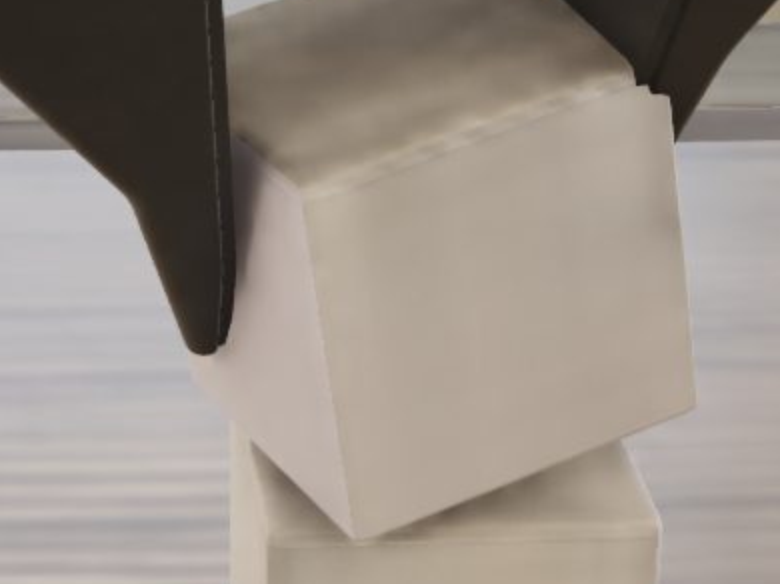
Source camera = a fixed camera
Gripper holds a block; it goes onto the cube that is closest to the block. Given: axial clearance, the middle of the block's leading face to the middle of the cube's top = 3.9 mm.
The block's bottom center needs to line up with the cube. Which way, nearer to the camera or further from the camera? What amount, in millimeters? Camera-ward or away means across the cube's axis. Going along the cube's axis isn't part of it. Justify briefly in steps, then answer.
Bottom at [440, 394], cube at [438, 436]
Gap along the axis ≈ 3.9 mm
Pushed straight on, it lands at [438, 440]
Its miss has a component of 3.1 px nearer to the camera
Scale that way ≈ 5.94 px/mm
Offset = 3.1 / 5.94 = 0.5 mm
Answer: 0.5 mm further

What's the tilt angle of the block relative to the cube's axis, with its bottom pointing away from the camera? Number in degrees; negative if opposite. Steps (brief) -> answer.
If it were straight, the block would be seen about 64° from end-on
It's seen about 59° from end-on
Its back end leans 64 - 59 = 5° nearer to the camera, so its bottom points further from the camera
Answer: 5

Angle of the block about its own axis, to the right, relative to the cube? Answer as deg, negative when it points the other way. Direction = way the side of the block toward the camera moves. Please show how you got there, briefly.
Across its bottom, its midline runs from [267, 459] to [607, 331]
Matched to the cube, that would run from [249, 428] to [630, 360]
So it's rolled about 20° to the right
Answer: 20

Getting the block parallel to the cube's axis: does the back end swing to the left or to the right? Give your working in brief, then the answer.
Bottom at [440, 394]
20 mm back along its center line: [408, 159]
If it were straight, that would be at [450, 147]
The difference has a component of 41.5 px to the left
At about 13.77 px/mm, that's 41.5 / 13.77 = 3.0 mm
Its back end leans asin(3.0 / 20) = 9° that way, so its bottom points to the right
Answer: right
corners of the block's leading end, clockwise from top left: [186, 378], [514, 258], [708, 410], [356, 547]
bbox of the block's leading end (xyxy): [186, 258, 708, 547]
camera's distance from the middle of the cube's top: 26.7 cm
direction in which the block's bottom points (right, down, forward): [0.14, 0.84, 0.52]
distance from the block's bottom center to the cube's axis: 0.5 mm
